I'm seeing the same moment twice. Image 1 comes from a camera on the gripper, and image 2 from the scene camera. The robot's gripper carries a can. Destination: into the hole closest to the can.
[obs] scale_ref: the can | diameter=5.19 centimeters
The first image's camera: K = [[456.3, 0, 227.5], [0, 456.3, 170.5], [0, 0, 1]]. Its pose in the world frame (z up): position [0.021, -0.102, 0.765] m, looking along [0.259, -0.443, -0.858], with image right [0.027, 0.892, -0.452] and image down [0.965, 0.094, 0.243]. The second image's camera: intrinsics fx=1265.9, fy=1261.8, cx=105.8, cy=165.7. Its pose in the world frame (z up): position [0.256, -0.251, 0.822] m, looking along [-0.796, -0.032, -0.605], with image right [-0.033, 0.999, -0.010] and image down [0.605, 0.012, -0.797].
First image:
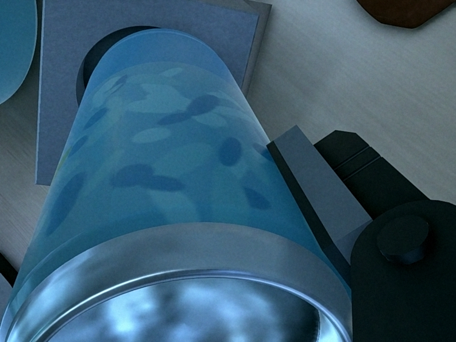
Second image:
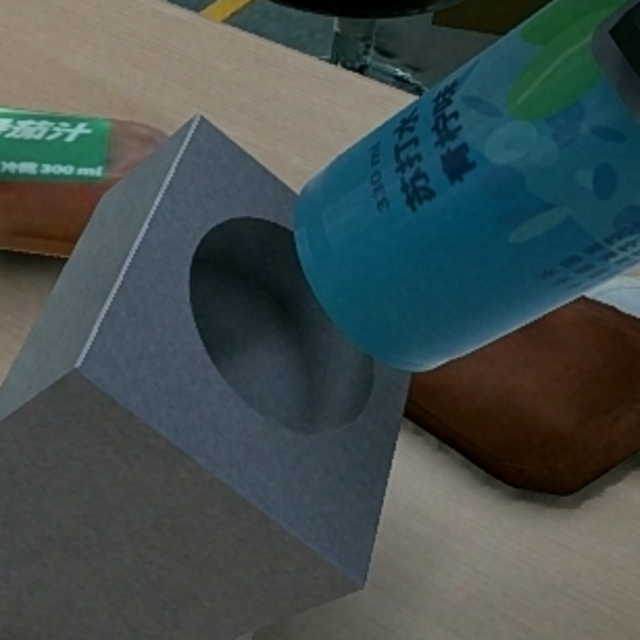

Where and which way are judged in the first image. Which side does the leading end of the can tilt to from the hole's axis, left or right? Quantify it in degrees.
1° left
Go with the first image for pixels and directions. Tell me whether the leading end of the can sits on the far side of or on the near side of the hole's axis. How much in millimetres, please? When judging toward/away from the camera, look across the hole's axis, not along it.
6.5 mm to the near side
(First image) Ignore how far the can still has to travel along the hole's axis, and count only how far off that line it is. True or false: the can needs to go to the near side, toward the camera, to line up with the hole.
False
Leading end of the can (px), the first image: (163, 100)
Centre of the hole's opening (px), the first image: (146, 95)
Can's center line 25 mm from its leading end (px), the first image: (165, 127)
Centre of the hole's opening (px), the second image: (284, 321)
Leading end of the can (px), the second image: (378, 267)
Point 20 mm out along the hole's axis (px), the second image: (341, 285)
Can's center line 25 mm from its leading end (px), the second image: (460, 217)
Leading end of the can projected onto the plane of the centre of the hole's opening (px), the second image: (307, 312)
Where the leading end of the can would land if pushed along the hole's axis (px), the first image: (161, 80)
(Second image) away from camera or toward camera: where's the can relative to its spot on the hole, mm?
away from camera, 8.9 mm
